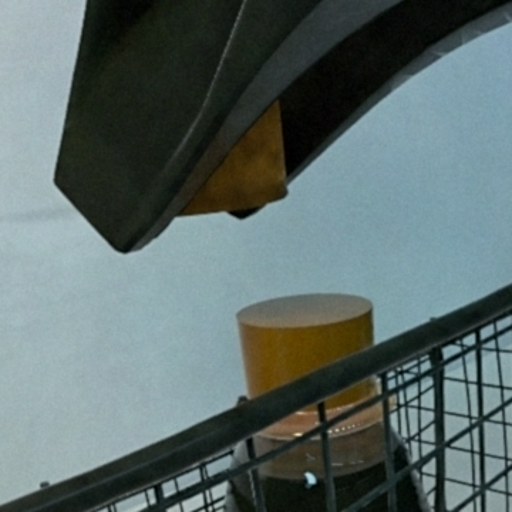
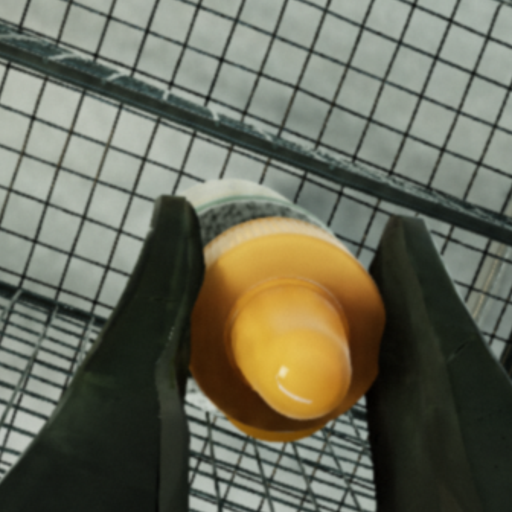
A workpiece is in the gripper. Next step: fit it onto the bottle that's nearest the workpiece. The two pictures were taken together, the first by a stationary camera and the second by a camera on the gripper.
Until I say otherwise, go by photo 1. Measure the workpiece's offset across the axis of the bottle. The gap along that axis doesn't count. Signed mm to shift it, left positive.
-16.3 mm
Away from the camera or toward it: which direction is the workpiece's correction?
Toward the camera.
